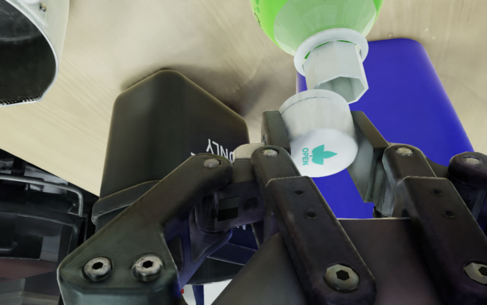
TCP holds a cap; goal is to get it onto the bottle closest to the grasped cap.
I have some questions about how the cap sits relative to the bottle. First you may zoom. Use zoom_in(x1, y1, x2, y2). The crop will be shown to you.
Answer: zoom_in(250, 30, 420, 200)
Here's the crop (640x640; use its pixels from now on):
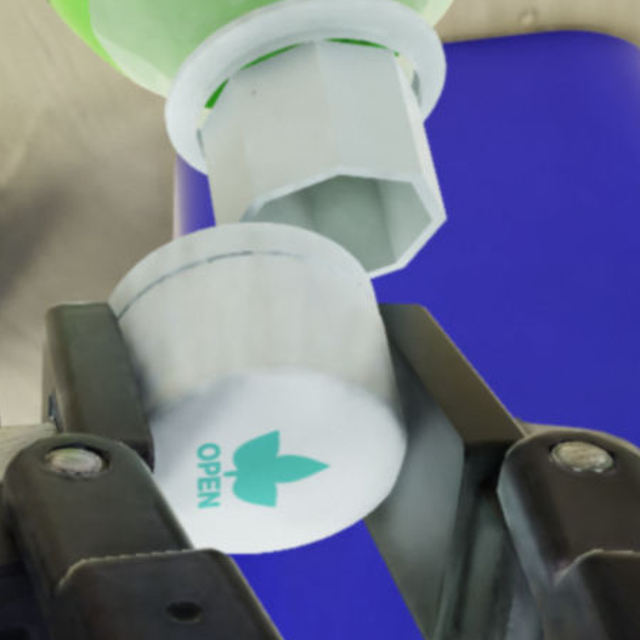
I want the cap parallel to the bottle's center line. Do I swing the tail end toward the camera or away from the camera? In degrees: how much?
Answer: Away, 13°
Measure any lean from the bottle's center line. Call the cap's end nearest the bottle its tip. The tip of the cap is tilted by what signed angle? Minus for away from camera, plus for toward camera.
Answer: -13°
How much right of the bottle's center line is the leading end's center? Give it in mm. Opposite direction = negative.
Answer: -11.8
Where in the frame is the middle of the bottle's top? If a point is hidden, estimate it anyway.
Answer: (331, 234)
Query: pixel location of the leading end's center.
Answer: (236, 323)
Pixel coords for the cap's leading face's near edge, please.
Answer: (214, 224)
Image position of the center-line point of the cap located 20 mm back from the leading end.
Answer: (259, 466)
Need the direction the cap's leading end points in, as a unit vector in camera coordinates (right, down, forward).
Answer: [0.00, -0.78, 0.63]
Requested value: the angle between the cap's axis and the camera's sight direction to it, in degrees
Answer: 47°
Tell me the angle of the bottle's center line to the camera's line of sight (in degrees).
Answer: 57°
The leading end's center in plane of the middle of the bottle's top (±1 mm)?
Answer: No
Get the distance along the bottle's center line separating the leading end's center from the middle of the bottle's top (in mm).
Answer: 9.2 mm
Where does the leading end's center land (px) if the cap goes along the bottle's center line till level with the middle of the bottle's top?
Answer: (224, 253)
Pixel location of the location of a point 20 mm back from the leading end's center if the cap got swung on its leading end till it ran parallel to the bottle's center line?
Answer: (264, 488)
